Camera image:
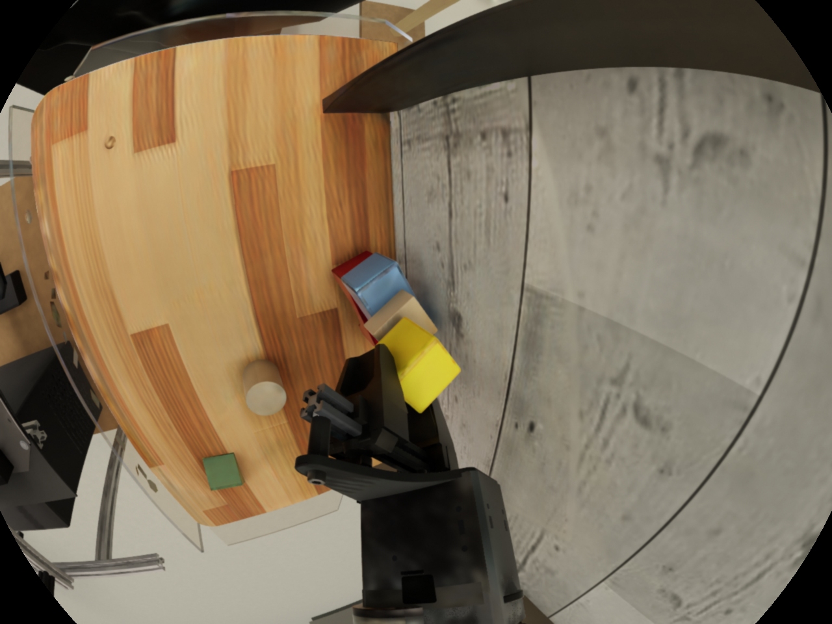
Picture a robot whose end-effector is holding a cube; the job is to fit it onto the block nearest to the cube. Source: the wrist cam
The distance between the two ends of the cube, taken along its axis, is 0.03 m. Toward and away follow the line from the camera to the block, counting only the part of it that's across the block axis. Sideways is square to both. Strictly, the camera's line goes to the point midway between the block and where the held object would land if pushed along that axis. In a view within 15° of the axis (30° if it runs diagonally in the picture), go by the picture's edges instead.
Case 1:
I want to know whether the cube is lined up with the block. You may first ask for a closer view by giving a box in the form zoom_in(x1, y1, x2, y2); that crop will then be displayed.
zoom_in(280, 250, 460, 430)
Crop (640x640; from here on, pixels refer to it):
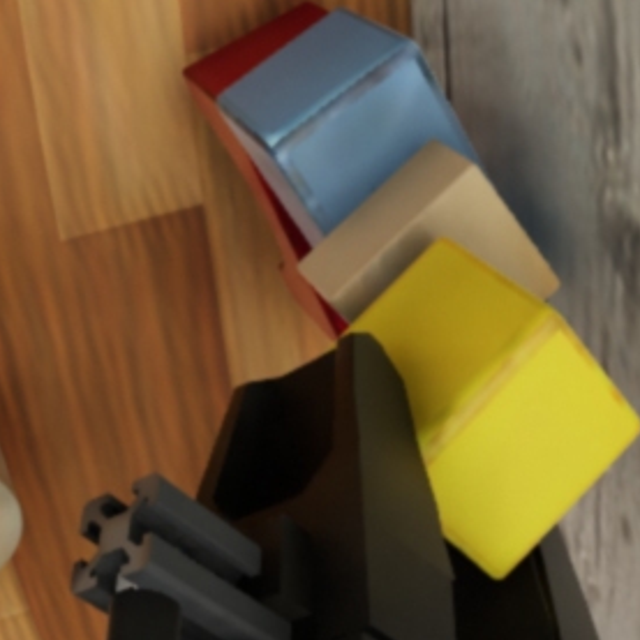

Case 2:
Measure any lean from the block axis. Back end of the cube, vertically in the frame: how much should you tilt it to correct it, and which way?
1.5°, down

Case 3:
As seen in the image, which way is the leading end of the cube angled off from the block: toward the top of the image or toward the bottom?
bottom

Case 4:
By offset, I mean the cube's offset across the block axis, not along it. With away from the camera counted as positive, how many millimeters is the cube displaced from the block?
-2 mm

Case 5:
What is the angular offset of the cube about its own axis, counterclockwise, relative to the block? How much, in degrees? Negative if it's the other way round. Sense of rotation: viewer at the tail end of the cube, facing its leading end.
+0.7

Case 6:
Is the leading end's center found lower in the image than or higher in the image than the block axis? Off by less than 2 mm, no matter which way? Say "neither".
Lower

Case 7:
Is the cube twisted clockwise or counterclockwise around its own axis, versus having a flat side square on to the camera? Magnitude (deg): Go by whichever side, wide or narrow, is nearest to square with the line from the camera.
3.8° clockwise
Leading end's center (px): (418, 360)
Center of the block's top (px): (454, 293)
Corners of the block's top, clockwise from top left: (328, 302), (477, 161), (565, 285), (433, 414)
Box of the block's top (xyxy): [328, 161, 565, 414]
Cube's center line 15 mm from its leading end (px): (471, 407)
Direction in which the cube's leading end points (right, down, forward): [-0.53, -0.33, 0.78]
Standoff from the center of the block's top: 0.6 cm
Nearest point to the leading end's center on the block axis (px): (476, 311)
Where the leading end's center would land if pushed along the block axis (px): (397, 340)
